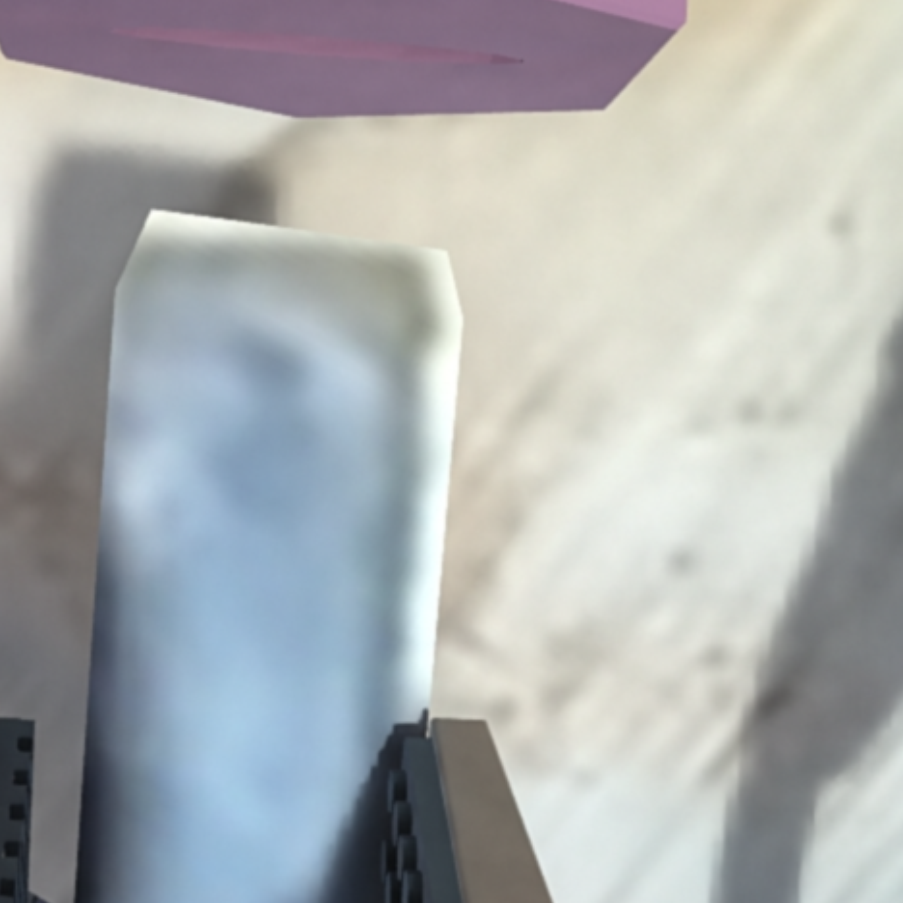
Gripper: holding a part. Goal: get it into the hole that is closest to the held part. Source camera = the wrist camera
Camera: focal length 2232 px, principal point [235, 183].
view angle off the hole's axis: 76.9°
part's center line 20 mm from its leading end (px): [271, 482]
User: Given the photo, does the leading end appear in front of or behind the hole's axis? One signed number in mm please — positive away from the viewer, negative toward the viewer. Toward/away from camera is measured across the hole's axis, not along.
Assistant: +2.7
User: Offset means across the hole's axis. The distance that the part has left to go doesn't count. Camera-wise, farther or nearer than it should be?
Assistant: Farther
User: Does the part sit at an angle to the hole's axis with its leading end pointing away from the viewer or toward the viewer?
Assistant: toward
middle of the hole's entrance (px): [314, 45]
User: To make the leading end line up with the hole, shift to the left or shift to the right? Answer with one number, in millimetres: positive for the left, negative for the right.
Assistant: -0.2
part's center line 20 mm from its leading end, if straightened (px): [277, 483]
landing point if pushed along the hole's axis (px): [312, 53]
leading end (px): [298, 225]
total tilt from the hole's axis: 4.8°
